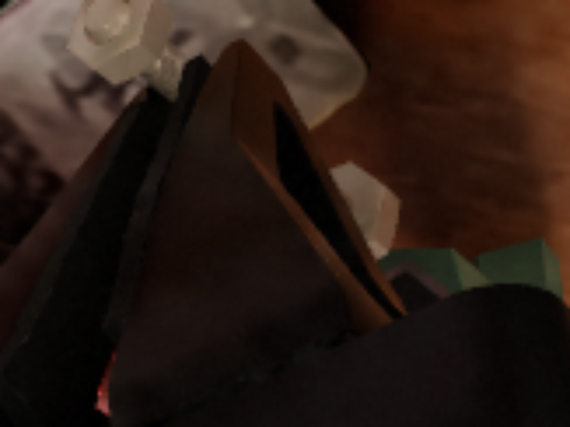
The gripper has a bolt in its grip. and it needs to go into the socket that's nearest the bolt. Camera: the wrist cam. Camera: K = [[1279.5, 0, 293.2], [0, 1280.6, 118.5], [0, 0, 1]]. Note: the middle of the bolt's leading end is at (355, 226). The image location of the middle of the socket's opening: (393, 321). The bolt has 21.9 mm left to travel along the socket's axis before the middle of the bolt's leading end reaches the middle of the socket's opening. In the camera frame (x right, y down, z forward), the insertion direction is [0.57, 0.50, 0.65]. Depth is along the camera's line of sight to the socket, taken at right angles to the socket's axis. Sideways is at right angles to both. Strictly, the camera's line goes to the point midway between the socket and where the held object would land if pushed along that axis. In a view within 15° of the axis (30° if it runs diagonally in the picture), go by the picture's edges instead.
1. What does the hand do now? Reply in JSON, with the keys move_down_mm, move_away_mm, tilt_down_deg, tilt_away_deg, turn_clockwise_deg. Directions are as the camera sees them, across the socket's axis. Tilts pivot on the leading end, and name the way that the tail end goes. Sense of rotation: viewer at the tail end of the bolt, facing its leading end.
{"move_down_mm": 8.1, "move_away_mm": 0.6, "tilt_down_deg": 0, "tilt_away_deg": 8, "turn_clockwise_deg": 0}
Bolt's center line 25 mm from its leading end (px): (274, 158)
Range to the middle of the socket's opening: 21.7 cm
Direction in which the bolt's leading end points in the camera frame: [0.49, 0.44, 0.75]
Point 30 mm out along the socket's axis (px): (290, 243)
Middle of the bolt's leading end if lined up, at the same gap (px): (320, 265)
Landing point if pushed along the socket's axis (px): (426, 284)
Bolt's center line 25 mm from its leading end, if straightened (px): (260, 148)
